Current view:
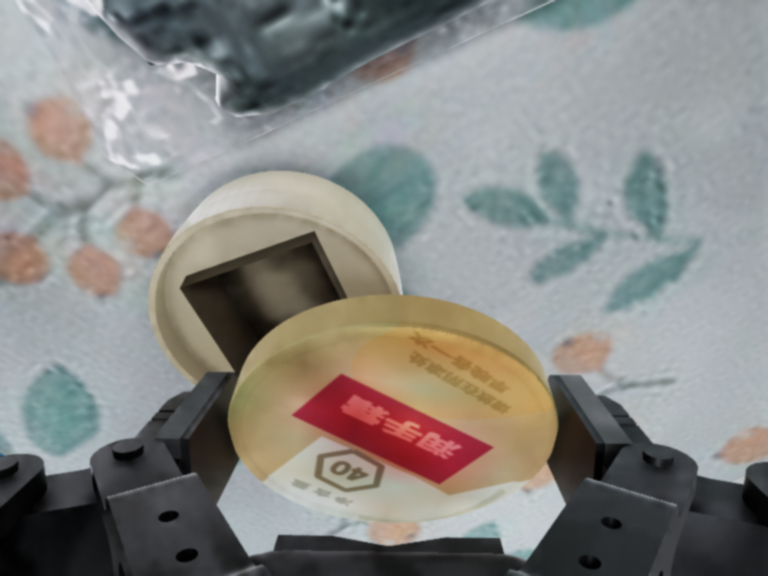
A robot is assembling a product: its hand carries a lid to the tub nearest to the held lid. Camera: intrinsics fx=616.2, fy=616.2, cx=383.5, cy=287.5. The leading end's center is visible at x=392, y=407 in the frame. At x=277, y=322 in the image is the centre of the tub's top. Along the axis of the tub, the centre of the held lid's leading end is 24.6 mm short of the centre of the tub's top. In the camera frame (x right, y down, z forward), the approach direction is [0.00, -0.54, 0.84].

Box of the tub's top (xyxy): [149, 208, 402, 415]
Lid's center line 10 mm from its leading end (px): x=392, y=442
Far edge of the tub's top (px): x=272, y=416
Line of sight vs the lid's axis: 52 deg
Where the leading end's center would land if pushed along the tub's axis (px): x=391, y=345

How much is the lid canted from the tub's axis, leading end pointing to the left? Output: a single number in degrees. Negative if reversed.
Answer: 0

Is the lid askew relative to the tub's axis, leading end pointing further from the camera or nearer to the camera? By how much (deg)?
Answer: Nearer, 9 deg

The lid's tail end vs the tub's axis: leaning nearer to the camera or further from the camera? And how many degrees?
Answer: Further, 9 deg

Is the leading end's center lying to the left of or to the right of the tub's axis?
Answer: Right

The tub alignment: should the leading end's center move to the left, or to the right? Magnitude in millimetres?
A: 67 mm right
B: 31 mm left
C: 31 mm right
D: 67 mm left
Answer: B

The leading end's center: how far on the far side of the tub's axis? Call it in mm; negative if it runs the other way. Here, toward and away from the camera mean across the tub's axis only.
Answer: +4

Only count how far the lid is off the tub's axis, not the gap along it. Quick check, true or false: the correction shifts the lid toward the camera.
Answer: True
